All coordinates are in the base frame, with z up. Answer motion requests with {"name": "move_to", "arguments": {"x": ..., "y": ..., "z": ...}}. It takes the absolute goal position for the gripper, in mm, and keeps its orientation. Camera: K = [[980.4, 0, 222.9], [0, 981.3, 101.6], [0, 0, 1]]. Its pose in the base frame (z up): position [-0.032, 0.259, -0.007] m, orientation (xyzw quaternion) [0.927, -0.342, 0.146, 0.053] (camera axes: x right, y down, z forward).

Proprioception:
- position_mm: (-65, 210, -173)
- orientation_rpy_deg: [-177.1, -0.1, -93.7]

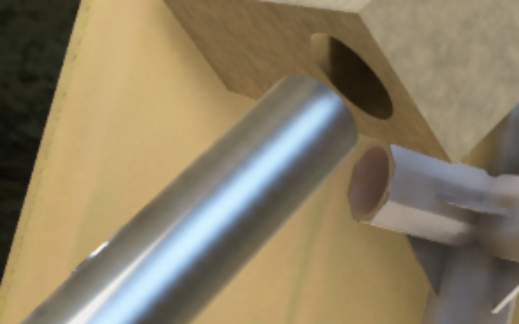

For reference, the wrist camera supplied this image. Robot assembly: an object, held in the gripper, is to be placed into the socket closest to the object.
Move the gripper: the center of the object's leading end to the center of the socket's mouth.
{"name": "move_to", "arguments": {"x": -52, "y": 210, "z": -176}}
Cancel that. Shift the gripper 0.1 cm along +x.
{"name": "move_to", "arguments": {"x": -64, "y": 210, "z": -173}}
